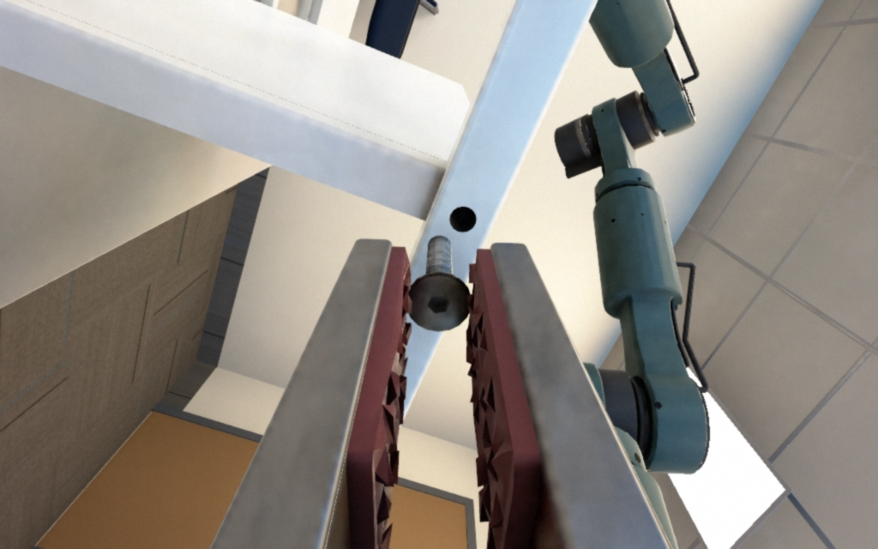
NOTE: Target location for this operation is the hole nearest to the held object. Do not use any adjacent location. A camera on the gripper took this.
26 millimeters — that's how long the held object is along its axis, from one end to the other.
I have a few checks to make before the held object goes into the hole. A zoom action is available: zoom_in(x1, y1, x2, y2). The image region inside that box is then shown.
zoom_in(360, 150, 530, 320)
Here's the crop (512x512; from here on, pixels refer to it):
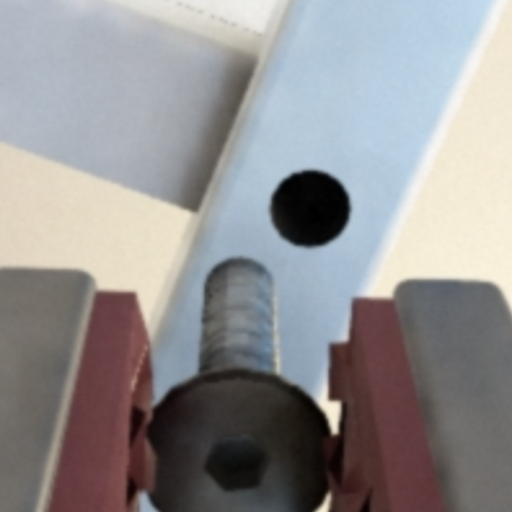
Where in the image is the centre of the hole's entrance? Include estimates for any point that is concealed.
[310, 209]
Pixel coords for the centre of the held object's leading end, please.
[239, 287]
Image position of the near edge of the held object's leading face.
[239, 253]
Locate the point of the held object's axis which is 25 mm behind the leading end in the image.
[237, 456]
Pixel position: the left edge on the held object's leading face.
[204, 287]
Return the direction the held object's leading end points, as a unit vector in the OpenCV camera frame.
[0.01, -0.41, 0.91]
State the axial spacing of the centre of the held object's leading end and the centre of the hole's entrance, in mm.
17.7 mm
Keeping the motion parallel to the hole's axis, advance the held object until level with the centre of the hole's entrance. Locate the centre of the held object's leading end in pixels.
[244, 207]
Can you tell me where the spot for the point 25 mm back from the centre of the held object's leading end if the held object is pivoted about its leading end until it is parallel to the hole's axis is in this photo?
[228, 459]
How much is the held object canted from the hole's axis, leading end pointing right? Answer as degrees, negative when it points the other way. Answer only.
-1
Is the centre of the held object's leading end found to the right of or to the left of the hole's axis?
Left
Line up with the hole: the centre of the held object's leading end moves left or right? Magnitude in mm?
Right, 5.2 mm
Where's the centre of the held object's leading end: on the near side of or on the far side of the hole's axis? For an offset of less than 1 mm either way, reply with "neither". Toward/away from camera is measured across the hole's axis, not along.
neither
